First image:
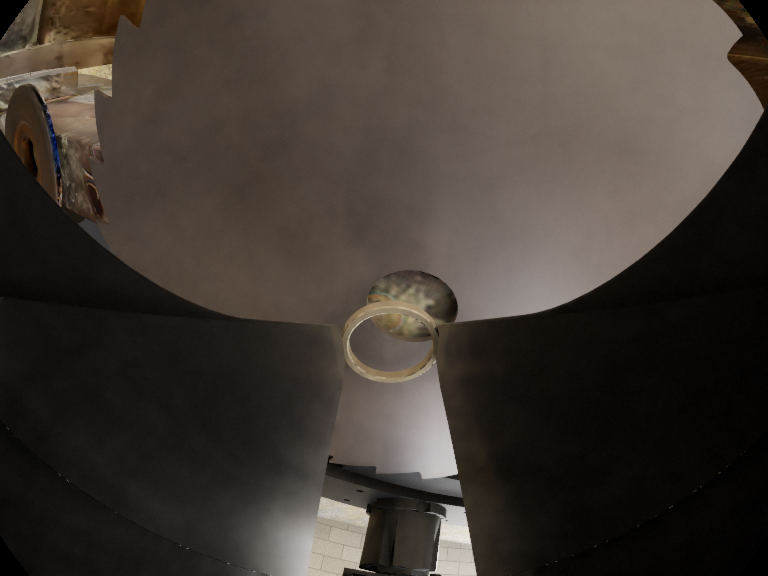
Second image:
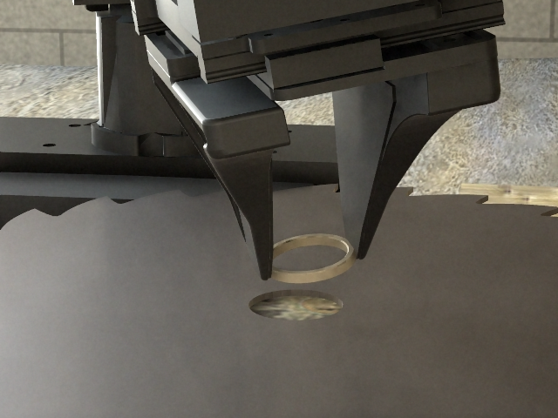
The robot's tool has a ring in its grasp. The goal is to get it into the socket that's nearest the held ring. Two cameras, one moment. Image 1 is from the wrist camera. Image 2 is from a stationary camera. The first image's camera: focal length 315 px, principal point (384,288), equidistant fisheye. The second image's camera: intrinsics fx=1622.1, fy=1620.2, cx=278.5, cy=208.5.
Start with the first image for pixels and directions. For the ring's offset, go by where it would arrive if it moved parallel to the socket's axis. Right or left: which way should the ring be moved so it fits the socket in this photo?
right
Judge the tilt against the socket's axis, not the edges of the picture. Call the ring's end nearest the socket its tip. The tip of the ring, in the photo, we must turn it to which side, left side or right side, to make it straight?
right
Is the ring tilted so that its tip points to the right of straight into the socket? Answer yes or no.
no
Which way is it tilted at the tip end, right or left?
left
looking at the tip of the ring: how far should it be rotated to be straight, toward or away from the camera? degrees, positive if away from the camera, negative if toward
-7°
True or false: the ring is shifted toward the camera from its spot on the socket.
False
